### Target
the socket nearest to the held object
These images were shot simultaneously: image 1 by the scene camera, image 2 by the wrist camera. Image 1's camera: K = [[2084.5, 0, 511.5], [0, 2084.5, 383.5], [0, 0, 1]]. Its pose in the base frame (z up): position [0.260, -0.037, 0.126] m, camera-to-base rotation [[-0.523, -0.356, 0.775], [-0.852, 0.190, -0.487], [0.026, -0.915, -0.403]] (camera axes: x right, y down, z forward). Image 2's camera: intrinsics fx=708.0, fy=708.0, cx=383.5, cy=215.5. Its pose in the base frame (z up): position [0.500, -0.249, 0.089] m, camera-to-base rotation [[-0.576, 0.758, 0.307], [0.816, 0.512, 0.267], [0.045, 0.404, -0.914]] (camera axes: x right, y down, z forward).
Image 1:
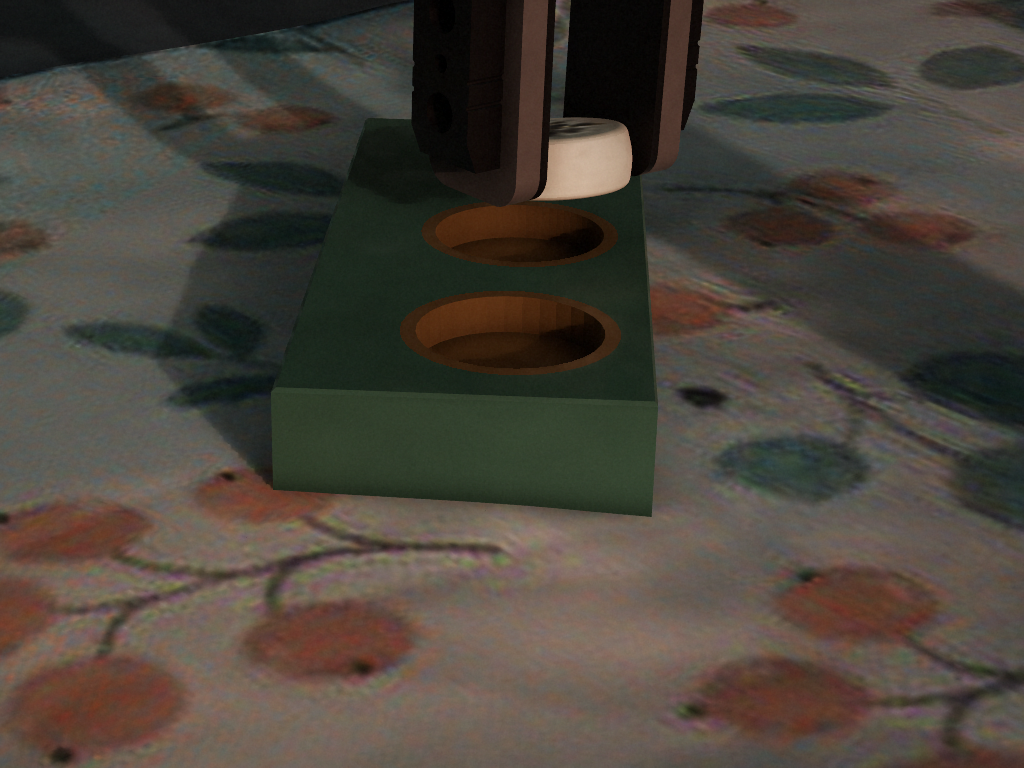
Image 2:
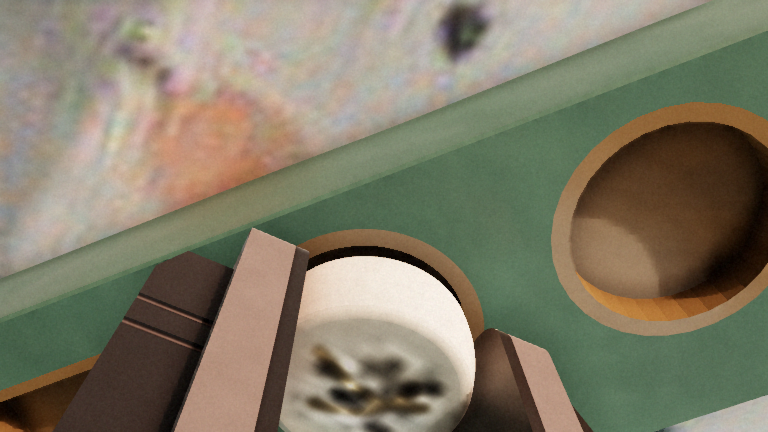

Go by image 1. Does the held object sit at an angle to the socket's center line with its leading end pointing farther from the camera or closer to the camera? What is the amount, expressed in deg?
closer, 7°

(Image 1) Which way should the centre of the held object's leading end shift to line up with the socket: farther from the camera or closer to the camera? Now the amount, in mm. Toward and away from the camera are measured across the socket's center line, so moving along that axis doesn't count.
farther, 3.3 mm

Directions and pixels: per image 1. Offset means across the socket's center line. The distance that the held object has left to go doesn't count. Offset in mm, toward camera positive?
3.3 mm

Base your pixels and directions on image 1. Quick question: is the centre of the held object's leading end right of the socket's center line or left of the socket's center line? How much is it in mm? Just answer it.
right, 6.4 mm

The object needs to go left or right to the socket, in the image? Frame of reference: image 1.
Left

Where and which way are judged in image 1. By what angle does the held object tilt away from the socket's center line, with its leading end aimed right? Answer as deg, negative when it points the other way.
5

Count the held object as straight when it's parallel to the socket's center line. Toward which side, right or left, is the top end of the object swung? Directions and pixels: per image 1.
left
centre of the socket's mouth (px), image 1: (519, 232)
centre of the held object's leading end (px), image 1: (559, 187)
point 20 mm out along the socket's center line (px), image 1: (523, 119)
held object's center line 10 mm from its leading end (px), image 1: (555, 128)
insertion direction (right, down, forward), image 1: [-0.03, 0.92, 0.40]
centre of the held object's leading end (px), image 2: (369, 332)
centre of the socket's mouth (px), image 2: (363, 339)
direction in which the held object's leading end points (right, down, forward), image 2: [0.04, -0.52, 0.85]
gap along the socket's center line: 9.3 mm
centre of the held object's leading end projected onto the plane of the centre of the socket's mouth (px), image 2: (367, 294)
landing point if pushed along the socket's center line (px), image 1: (557, 240)

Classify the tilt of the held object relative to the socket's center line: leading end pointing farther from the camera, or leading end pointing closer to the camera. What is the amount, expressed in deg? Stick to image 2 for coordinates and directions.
closer, 7°

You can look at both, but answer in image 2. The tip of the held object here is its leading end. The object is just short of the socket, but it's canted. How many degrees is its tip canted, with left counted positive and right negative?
-5°

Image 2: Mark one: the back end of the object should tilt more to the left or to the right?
right

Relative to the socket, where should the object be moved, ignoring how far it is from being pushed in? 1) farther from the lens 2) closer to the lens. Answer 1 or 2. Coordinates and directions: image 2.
1

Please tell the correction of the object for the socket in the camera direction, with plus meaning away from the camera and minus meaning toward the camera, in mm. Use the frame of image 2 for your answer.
+7.1 mm
